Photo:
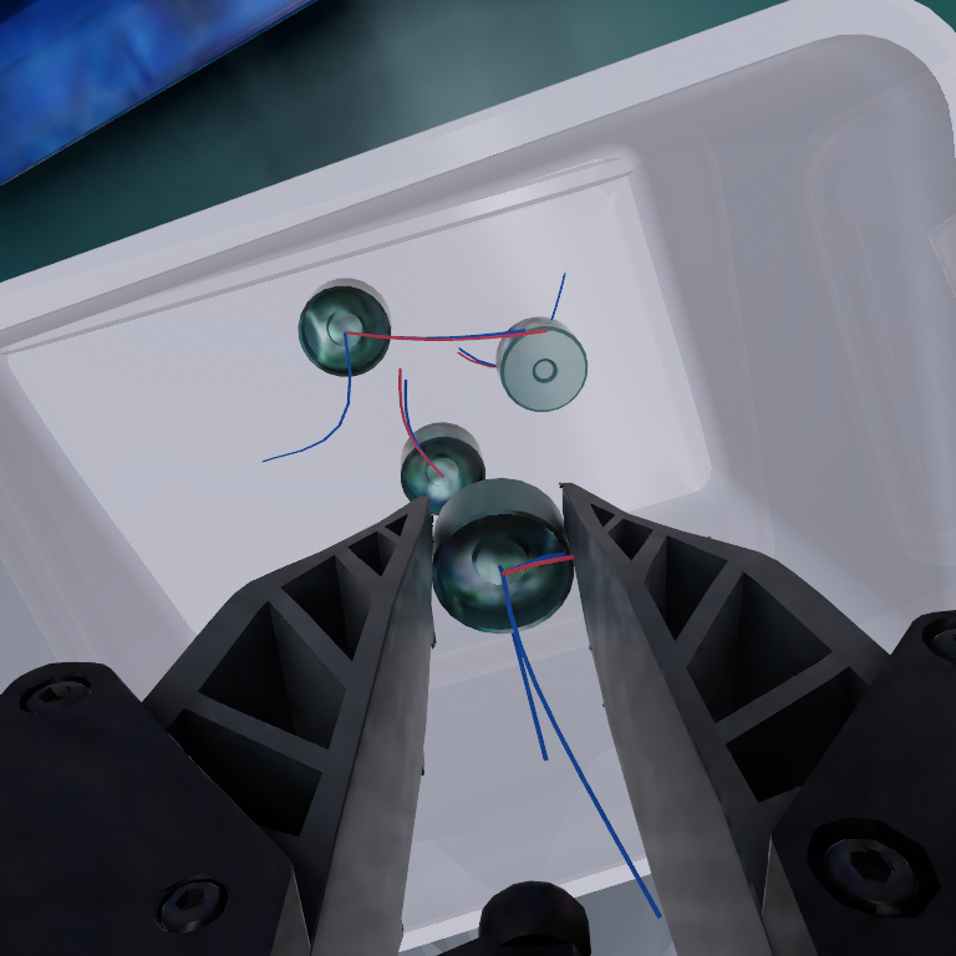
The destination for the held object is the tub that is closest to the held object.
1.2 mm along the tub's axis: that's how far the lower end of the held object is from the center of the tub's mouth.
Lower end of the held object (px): [499, 536]
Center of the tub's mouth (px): [398, 597]
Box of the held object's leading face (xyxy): [433, 475, 565, 592]
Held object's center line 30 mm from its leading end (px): [510, 656]
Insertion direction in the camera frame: [-0.08, -0.38, 0.92]
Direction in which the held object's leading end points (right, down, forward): [-0.02, -0.41, 0.91]
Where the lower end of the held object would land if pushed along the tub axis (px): [498, 532]
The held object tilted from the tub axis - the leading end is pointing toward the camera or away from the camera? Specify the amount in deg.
Toward, 1°
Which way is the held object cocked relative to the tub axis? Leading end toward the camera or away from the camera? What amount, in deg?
Toward, 1°
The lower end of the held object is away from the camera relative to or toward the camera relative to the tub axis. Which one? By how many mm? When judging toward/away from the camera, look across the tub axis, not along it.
Toward, 9.0 mm
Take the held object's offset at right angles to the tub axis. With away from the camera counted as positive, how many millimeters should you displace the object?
9.0 mm
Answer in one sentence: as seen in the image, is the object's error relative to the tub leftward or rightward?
Its error is rightward.
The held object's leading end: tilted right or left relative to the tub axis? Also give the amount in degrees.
Right, 4°
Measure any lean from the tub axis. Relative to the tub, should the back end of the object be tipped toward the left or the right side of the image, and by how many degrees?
Toward the right side, 4 degrees
